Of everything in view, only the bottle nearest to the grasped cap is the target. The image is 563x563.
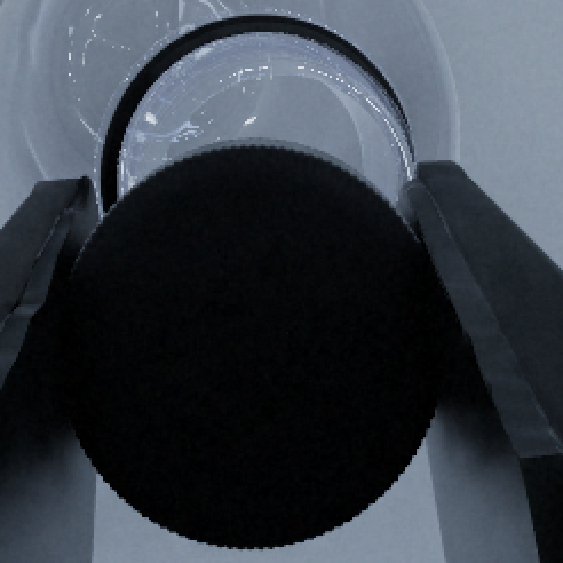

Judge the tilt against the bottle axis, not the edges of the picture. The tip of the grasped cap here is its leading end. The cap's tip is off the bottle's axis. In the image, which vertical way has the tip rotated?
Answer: Down
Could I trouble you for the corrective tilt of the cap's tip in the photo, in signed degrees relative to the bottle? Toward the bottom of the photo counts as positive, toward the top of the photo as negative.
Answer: -6°
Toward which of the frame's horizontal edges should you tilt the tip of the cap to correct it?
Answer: Toward the top edge
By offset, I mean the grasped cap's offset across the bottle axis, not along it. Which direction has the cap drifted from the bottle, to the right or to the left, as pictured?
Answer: It has drifted to the left.
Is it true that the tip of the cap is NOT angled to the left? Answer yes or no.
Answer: yes
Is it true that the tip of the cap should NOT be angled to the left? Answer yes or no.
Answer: no
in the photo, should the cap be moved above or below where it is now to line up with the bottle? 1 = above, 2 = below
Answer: 1
